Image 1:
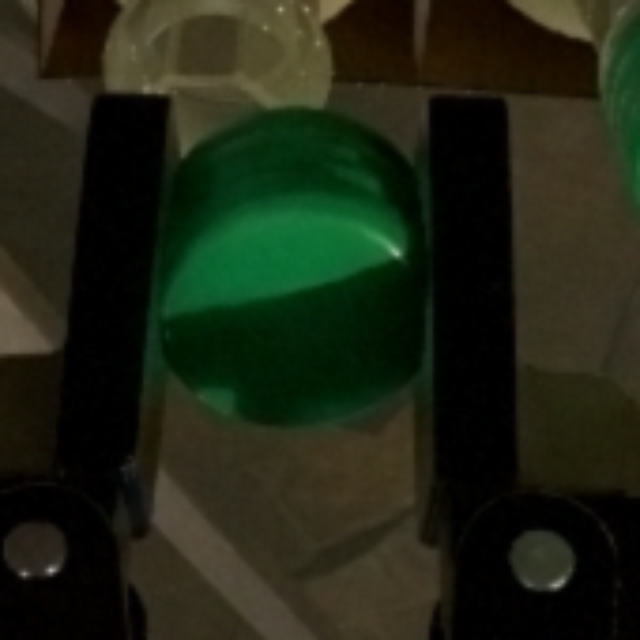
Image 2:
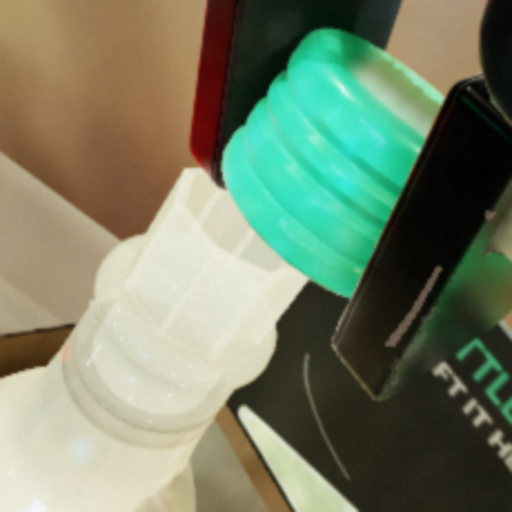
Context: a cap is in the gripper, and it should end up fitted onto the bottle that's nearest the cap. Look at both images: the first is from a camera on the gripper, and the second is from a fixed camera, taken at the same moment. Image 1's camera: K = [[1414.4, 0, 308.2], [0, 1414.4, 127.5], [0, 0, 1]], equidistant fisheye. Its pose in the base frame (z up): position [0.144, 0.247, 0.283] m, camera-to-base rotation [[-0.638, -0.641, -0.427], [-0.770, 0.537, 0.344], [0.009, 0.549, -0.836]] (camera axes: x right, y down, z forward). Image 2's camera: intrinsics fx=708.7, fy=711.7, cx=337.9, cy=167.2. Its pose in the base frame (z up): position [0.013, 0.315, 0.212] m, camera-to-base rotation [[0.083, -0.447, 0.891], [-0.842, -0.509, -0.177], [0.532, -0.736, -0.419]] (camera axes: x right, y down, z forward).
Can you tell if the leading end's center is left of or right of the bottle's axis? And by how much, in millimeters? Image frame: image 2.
right, 6.5 mm

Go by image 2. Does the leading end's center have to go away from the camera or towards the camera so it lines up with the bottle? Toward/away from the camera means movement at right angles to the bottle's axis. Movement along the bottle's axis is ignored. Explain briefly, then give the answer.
Image 2: leading end at (317, 220), bottle at (249, 219)
Image 1: leading end at (294, 219), bottle at (210, 154)
Let g be the gap along the axis, d the offset away from image 2's camera, and s the offset to the right in image 2
s ≈ 6.5 mm
In image 2 it looks 4.0 mm out along the axis: 0.85 g + 0.53 d - 0.02 s = 4.0
In image 1 it looks 5.6 mm out along the axis: 0.57 g - 0.67 d - 0.49 s = 5.6
Solving: g = 8.5 mm, d = -5.9 mm
Answer: away

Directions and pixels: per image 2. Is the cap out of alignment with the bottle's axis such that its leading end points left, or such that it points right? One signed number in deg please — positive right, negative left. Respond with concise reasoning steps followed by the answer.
Leading end at (317, 220)
10 mm back along its center line: (371, 153)
If it were straight, that would be at (367, 153)
The difference has a component of 4.3 px right
At about 9.5 px/mm, that's 4.3 / 9.5 = 0.5 mm
Its rear end leans asin(0.5 / 10) = 3° that way, so its leading end points left
Answer: -3

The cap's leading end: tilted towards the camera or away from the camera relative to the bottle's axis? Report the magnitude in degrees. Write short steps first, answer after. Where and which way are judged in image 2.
Leading end at (317, 220)
10 mm back along its center line: (371, 153)
If it were straight, that would be at (367, 153)
The difference has a component of 2.9 px away from the camera
At about 3.65 px/mm, that's 2.9 / 3.65 = 0.8 mm
Its rear end leans asin(0.8 / 10) = 5° that way, so its leading end points towards the camera
Answer: towards, 5°

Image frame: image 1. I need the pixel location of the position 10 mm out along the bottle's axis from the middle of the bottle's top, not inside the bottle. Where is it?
(205, 213)

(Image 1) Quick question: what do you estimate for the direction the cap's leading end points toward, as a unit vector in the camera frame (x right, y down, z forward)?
[-0.01, -0.47, 0.88]

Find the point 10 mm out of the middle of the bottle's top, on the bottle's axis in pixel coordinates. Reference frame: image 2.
(290, 158)

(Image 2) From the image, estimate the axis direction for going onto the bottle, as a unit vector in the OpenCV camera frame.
[-0.53, 0.74, 0.42]

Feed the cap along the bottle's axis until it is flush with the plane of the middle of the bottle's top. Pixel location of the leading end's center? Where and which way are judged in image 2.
(278, 273)

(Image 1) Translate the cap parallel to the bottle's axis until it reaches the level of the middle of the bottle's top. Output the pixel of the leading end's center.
(294, 168)

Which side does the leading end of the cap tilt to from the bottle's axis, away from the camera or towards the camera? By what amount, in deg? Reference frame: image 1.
away, 5°

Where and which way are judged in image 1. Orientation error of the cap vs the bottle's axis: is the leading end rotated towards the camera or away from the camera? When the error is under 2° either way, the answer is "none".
away
